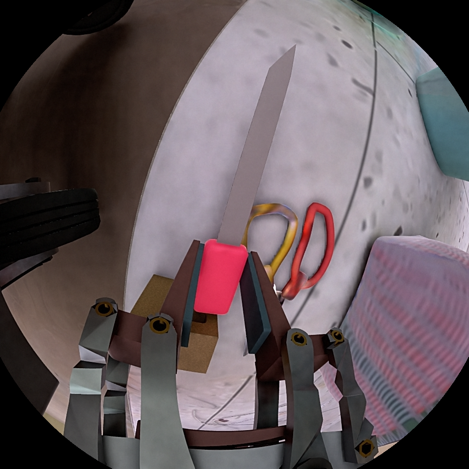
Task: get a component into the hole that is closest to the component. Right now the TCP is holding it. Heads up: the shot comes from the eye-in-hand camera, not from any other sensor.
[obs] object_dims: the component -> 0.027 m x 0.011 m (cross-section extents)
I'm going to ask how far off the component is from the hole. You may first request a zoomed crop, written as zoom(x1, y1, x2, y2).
zoom(130, 160, 310, 340)
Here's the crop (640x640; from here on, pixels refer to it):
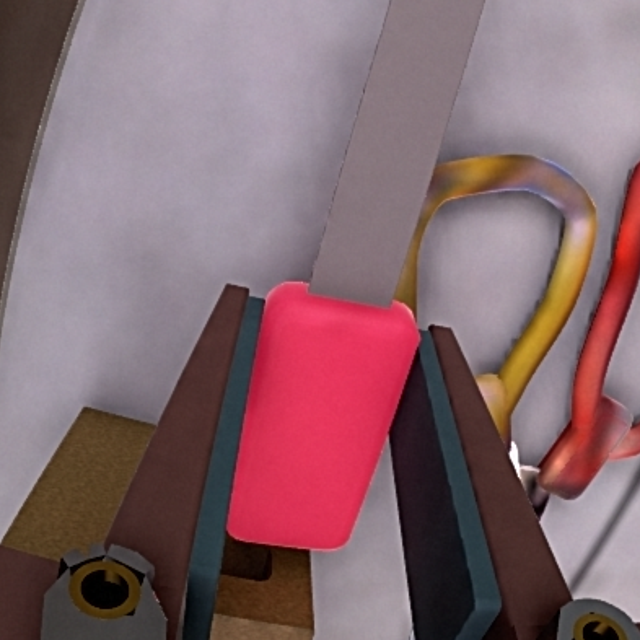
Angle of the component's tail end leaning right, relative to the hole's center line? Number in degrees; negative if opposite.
0
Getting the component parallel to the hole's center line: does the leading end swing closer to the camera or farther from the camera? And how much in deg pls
closer, 10 deg
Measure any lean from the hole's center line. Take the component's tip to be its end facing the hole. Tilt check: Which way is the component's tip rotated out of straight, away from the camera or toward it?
The tip is rotated 10° away from the camera.
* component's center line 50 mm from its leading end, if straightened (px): (341, 320)
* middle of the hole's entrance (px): (207, 552)
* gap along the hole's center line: 7.4 mm
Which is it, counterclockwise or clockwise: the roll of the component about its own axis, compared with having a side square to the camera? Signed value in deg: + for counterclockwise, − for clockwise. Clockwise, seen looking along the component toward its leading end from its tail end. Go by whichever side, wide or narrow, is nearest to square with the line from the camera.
12
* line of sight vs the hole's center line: 50 deg
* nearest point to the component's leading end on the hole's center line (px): (212, 526)
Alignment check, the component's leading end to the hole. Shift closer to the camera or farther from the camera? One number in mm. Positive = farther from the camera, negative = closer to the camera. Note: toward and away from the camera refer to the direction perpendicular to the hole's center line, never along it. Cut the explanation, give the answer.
-4.2
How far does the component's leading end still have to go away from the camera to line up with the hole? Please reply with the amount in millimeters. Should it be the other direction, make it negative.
-4.2
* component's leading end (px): (283, 532)
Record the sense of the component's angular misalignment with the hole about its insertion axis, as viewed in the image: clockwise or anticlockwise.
anticlockwise
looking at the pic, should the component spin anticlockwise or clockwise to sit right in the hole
clockwise
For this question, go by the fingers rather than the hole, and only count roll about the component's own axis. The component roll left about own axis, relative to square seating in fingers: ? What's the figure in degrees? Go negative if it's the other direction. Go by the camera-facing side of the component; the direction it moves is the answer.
-3
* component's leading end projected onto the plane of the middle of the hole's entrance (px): (276, 557)
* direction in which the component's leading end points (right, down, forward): [-0.26, 0.89, 0.38]
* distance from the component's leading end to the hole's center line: 15.5 mm
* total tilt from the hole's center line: 10 deg
